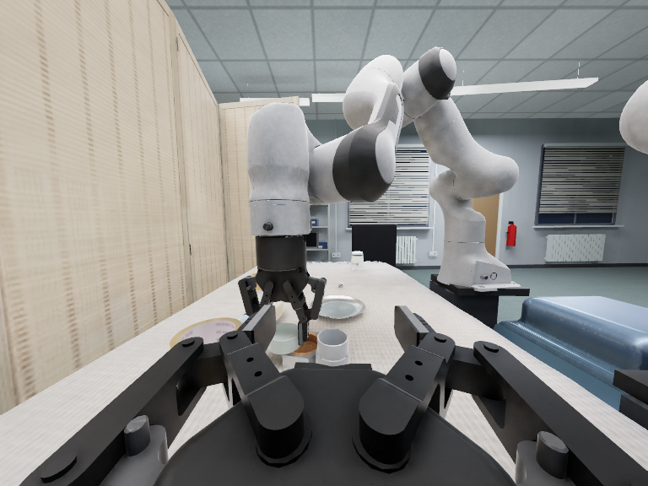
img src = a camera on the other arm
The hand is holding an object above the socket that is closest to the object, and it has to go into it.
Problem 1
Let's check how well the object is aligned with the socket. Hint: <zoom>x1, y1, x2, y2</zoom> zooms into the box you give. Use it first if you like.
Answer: <zoom>210, 280, 330, 400</zoom>
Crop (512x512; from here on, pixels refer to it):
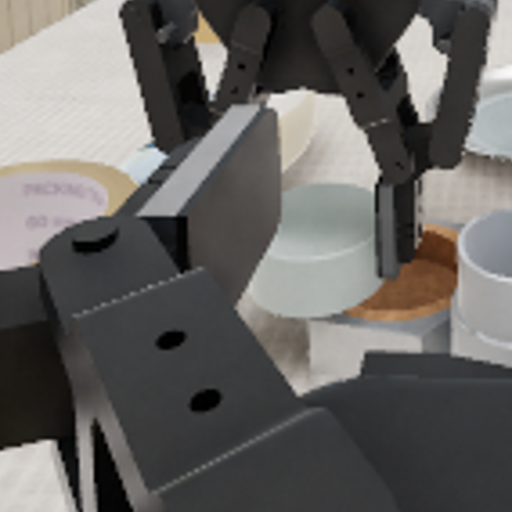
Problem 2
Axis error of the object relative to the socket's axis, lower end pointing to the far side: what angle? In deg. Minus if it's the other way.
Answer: 0.7
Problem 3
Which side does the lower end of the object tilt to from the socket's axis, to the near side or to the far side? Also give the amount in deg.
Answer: Far side, 0.7 degrees
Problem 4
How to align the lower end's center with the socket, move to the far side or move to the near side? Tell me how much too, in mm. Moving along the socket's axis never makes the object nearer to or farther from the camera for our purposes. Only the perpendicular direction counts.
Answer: Unclear from this view: probably between 0 mm and 10 mm to the far side. I'd look again from closer, or from another side.
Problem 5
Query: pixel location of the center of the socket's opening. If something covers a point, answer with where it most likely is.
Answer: (399, 266)
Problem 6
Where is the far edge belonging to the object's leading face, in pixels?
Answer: (321, 233)
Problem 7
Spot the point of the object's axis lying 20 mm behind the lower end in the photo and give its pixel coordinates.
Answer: (317, 222)
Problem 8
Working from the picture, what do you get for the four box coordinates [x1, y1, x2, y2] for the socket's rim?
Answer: [330, 228, 467, 311]
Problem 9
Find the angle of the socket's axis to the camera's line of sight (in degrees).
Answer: 57.7 degrees
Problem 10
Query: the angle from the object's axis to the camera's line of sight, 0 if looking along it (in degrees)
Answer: 57.2 degrees
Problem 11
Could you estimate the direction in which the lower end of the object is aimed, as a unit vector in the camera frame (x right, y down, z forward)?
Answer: [0.01, 0.99, 0.11]
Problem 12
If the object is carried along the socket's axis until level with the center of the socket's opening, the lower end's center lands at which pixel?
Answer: (319, 283)
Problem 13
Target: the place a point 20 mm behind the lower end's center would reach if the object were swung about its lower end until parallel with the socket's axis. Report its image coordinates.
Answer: (317, 221)
